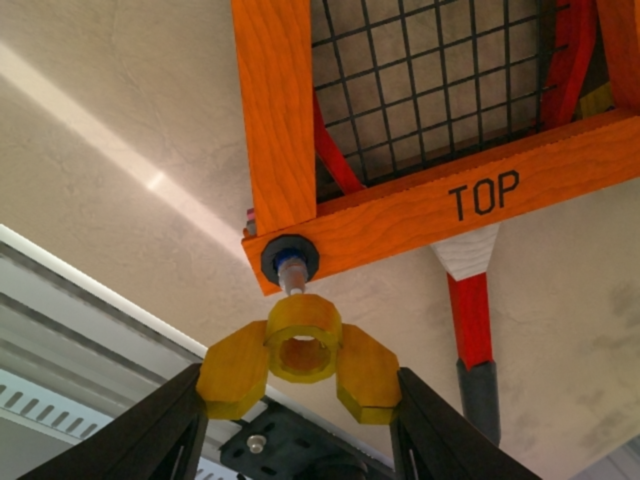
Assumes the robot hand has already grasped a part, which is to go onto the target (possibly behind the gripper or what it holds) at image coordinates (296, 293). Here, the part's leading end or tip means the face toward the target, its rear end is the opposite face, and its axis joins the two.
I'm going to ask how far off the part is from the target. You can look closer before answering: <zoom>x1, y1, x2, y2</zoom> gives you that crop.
<zoom>210, 230, 420, 440</zoom>
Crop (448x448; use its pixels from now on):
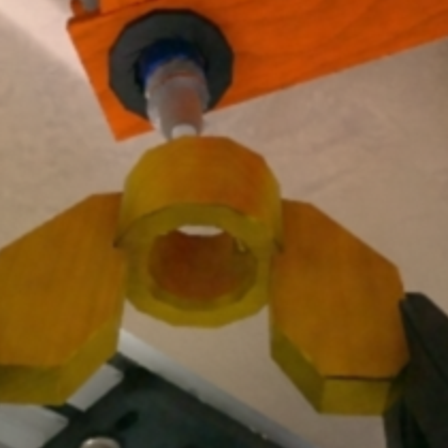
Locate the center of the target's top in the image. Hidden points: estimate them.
(184, 135)
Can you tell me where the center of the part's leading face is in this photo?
(202, 195)
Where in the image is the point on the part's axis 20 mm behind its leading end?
(196, 308)
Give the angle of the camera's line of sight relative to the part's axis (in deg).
42°
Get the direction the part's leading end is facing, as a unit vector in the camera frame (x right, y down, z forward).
[0.00, -0.48, 0.88]
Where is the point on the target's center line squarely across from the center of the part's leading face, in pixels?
(200, 229)
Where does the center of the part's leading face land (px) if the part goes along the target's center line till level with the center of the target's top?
(185, 105)
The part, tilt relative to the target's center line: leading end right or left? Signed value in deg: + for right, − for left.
9
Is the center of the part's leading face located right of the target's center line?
yes
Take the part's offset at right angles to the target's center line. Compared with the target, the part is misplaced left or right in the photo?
Right
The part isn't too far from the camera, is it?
No, it isn't.
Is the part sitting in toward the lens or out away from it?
in
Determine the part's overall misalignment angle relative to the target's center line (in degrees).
10°
